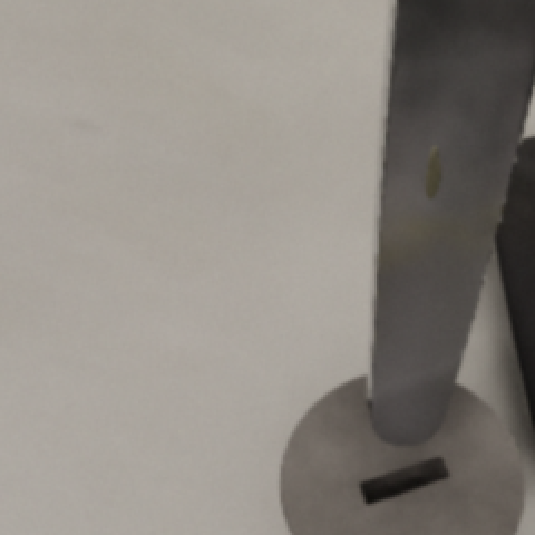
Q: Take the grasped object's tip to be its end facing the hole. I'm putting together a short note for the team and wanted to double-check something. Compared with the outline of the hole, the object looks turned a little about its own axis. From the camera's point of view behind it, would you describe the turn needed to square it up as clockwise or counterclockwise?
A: Counterclockwise
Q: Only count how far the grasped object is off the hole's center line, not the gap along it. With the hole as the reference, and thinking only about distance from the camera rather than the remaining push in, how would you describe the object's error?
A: Further from the camera than the target
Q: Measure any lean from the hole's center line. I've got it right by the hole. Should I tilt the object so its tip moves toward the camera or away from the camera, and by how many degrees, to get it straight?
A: Tip away from the camera, 28.9°
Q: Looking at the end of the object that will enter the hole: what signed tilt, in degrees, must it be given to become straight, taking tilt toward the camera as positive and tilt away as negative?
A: -28.9°
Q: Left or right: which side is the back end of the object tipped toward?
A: Right
